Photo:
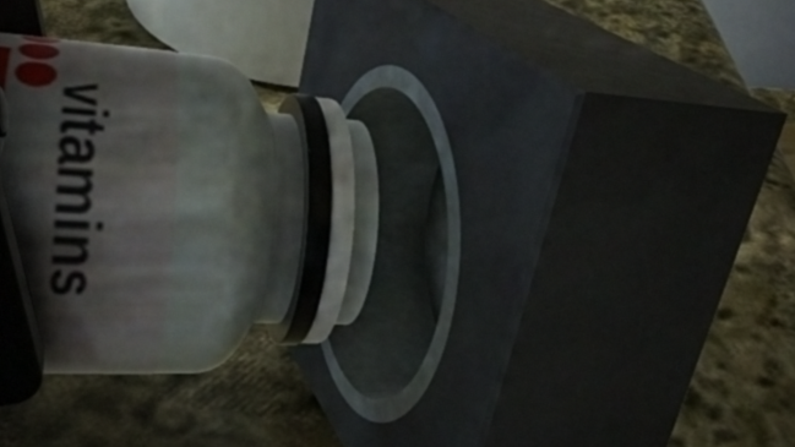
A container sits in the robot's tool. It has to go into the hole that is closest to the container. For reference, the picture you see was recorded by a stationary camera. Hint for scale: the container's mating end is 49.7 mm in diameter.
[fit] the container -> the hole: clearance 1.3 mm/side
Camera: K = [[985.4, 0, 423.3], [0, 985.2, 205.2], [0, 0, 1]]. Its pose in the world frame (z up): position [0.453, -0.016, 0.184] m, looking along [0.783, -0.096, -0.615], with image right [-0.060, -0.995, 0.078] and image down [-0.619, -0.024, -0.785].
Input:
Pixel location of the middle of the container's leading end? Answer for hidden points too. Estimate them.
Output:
(348, 222)
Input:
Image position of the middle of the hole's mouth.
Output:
(373, 242)
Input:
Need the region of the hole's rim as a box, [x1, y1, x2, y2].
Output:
[316, 86, 448, 400]
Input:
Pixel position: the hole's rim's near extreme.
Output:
(448, 246)
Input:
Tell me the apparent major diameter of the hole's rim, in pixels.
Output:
313
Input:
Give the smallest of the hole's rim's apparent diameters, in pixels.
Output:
130
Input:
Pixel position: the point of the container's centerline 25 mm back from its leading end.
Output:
(196, 213)
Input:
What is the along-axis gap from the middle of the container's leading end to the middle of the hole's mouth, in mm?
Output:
4.6
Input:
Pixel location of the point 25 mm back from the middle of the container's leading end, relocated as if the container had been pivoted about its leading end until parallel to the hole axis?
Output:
(200, 217)
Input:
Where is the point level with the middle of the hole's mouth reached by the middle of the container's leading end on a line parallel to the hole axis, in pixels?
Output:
(373, 222)
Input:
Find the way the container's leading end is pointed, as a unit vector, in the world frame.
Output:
[0.17, -0.97, -0.18]
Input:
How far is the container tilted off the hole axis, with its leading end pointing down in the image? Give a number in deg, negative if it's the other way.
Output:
1
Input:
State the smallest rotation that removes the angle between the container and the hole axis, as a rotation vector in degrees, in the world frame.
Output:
[4, -1, 7]
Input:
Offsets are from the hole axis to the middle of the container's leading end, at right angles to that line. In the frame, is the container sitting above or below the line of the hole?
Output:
Above
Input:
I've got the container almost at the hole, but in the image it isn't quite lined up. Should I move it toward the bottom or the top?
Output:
bottom
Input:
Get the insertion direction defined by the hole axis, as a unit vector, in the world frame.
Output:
[0.28, -0.93, -0.24]
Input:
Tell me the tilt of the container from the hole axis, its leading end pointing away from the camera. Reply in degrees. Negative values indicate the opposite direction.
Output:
-8
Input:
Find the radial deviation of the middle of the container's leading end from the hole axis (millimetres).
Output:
3.3
